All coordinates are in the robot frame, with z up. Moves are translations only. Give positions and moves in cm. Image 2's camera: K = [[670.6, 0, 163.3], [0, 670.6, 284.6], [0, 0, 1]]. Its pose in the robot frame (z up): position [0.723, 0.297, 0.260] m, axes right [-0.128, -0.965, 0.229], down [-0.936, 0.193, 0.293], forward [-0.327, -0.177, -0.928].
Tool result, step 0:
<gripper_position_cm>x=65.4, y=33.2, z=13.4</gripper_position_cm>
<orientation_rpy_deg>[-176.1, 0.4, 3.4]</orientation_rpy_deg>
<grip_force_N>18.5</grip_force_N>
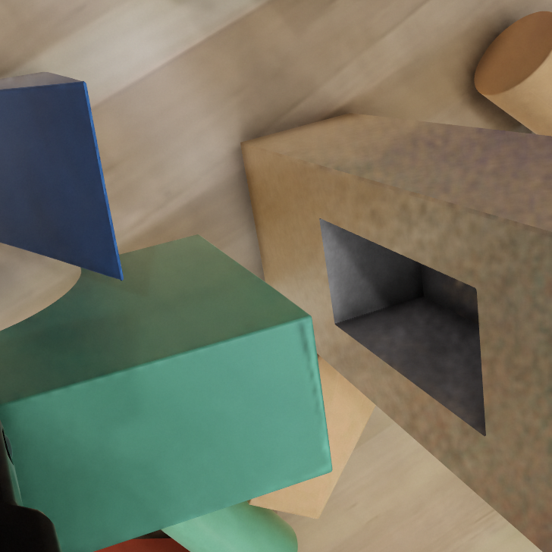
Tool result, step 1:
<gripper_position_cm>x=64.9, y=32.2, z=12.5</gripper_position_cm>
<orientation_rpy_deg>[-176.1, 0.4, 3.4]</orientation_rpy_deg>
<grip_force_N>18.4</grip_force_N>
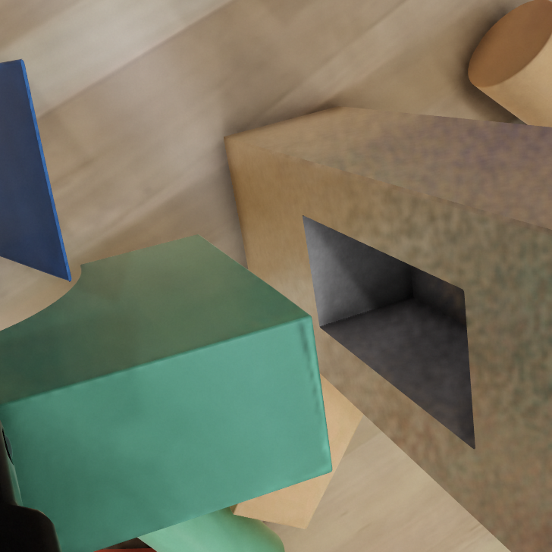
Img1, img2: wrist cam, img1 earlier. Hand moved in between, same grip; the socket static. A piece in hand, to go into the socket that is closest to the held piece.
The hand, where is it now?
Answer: x=64.9, y=32.2, z=12.5

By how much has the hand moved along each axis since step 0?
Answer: x=-0.5, y=-1.0, z=-0.9

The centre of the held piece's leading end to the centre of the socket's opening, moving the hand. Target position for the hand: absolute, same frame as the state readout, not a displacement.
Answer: x=64.6, y=28.8, z=12.3
